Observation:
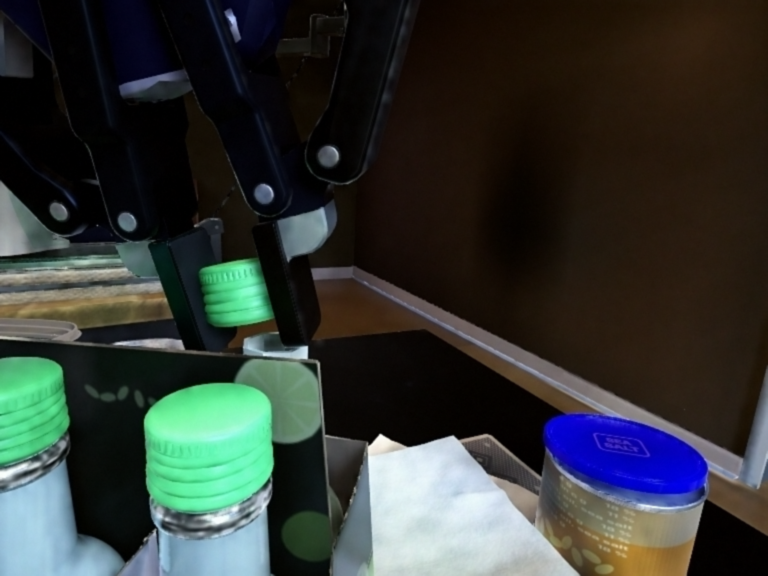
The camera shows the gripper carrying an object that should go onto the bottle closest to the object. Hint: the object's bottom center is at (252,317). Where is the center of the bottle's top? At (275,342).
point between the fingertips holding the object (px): (260,338)
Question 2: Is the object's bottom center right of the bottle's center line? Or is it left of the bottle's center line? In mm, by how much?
left, 6.7 mm
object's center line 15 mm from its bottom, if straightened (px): (252,269)
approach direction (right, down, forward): [-0.06, 0.97, 0.23]
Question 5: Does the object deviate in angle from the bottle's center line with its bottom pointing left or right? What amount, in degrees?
right, 10.3 degrees
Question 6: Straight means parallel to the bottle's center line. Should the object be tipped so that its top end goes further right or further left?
right
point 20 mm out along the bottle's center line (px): (275,280)
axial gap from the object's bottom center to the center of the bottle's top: 8.4 mm
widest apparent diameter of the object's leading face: 87 px
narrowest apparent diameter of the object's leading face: 13 px
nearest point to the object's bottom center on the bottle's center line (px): (275,316)
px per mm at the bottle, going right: 3.3
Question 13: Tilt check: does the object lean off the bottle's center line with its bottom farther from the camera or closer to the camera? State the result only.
closer
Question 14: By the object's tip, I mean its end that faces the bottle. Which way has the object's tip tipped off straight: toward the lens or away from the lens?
Toward the lens, by 7.8°.
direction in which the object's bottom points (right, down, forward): [0.15, 0.98, 0.14]
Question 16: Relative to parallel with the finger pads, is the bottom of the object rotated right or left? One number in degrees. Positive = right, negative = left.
0.1
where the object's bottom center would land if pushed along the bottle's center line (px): (252,343)
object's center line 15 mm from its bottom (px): (243,269)
